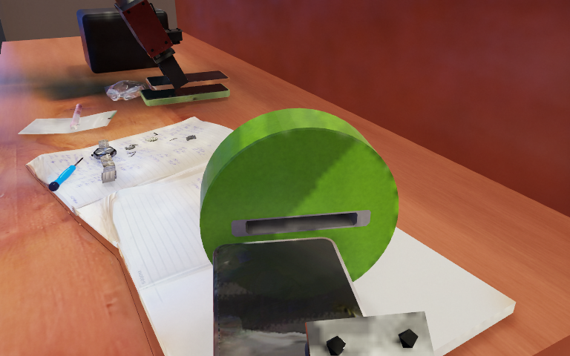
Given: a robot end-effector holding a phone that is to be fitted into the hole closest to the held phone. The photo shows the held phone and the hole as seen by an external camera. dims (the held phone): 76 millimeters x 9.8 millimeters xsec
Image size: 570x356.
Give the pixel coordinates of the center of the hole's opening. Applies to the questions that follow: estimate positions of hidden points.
(302, 223)

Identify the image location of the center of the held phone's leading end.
(273, 245)

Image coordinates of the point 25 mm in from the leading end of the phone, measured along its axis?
(279, 269)

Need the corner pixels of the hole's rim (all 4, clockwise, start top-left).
(245, 221), (357, 212), (356, 225), (245, 234)

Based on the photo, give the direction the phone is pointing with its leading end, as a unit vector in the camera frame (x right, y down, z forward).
[-0.14, -0.43, 0.89]

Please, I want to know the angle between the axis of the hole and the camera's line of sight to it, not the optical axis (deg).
33.8

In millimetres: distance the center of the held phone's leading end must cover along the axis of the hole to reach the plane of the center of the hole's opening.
20.2 mm

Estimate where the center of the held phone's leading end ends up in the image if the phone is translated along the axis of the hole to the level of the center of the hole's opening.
(269, 228)

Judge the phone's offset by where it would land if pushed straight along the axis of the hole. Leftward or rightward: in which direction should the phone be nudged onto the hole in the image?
Rightward

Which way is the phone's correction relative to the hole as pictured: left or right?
Right
